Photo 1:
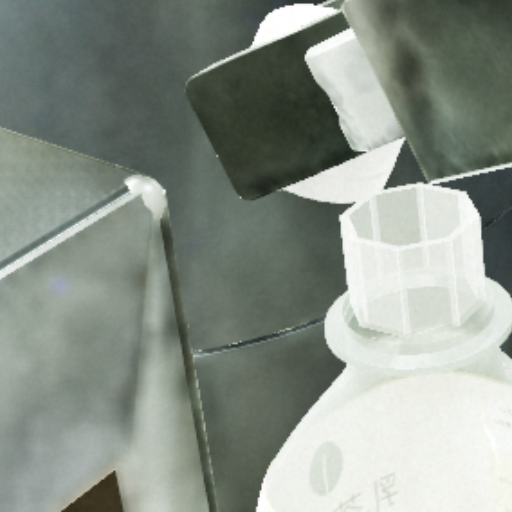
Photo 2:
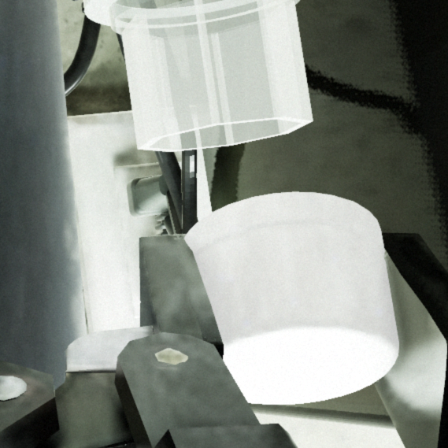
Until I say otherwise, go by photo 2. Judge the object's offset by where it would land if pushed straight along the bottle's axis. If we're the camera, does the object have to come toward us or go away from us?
toward us
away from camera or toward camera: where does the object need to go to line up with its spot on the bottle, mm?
toward camera, 15 mm
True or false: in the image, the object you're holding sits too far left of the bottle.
False
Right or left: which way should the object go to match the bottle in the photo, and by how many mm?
Left, 5 mm
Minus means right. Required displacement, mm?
5 mm
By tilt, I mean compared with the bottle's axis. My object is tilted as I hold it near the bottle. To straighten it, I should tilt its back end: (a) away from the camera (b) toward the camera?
a
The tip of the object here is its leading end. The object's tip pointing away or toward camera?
away
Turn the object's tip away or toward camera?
toward
